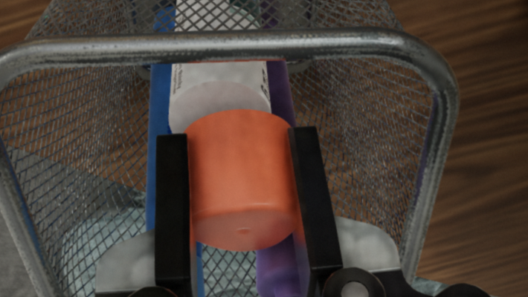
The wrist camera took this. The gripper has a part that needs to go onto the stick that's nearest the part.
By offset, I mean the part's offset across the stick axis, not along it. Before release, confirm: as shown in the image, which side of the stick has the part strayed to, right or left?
Right

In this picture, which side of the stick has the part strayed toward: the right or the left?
It has strayed toward the right.

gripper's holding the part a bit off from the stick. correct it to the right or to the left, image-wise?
to the left

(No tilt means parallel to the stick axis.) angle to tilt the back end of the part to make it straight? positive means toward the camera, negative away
+16°

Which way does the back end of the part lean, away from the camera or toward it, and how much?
Away from the camera, 16 degrees.

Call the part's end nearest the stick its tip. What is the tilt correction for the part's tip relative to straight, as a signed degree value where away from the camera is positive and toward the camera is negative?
+16°
